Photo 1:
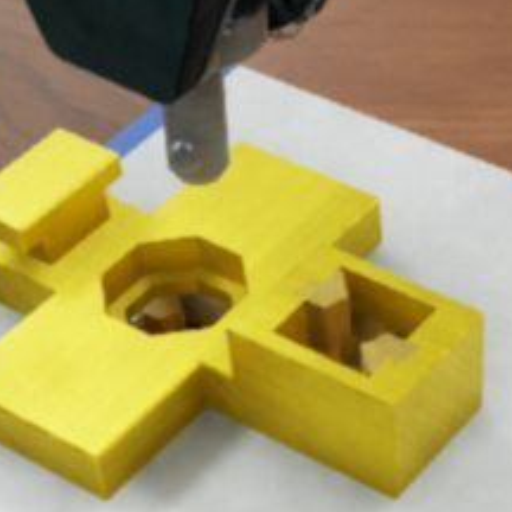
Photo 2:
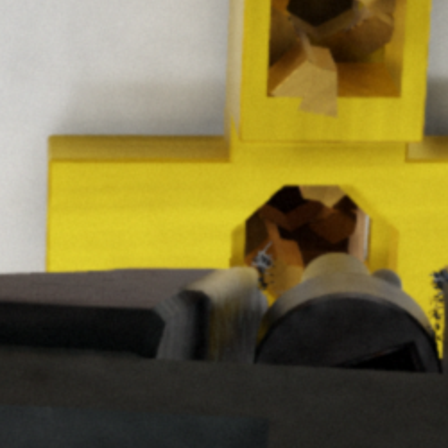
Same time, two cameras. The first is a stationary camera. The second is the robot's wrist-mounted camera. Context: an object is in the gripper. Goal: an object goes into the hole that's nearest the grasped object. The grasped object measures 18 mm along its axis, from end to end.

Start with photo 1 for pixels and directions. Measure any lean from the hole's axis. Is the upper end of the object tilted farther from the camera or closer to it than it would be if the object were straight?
farther
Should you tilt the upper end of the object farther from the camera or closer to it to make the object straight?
closer
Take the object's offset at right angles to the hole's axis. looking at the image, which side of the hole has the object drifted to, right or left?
right
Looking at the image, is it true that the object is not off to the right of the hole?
No
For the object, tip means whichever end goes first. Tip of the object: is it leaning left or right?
Left.
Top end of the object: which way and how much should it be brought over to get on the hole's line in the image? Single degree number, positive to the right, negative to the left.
-3.2°
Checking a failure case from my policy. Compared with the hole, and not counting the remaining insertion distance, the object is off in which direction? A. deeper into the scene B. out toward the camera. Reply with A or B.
B
